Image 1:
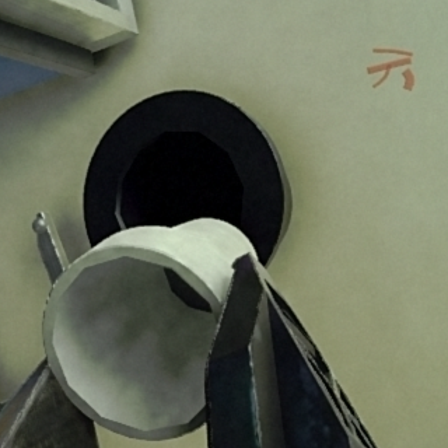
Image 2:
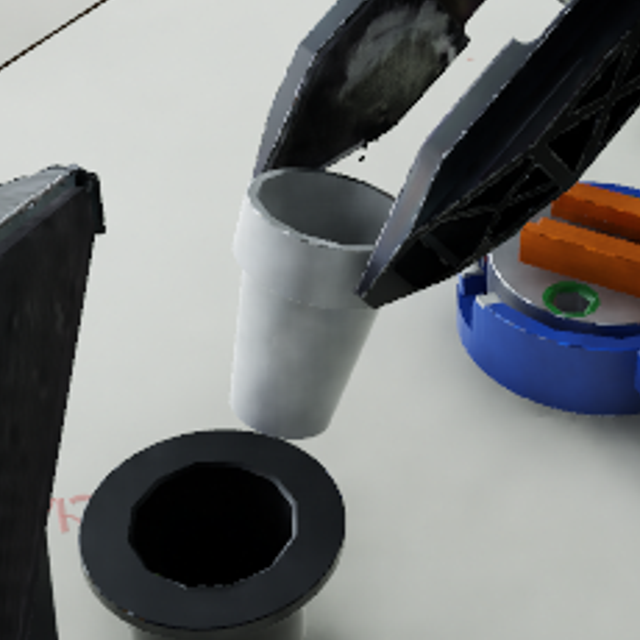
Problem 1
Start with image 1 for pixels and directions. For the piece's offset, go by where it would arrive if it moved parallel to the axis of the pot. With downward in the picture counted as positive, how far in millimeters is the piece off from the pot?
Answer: +13.9 mm
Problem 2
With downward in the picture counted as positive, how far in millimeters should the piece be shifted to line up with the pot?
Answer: -13.9 mm
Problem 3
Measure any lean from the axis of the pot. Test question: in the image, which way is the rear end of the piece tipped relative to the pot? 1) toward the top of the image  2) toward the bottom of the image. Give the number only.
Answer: 2
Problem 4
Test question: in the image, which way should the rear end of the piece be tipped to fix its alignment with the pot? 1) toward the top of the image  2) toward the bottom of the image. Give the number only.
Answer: 1
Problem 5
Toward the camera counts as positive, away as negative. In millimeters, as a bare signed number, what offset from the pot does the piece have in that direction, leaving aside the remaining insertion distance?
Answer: 13.9
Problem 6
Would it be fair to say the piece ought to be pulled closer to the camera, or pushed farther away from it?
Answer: pushed
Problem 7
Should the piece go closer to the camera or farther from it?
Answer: Farther
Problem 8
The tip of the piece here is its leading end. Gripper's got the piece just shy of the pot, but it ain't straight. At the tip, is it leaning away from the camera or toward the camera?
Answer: Away
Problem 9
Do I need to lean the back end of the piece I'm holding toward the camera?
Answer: No.
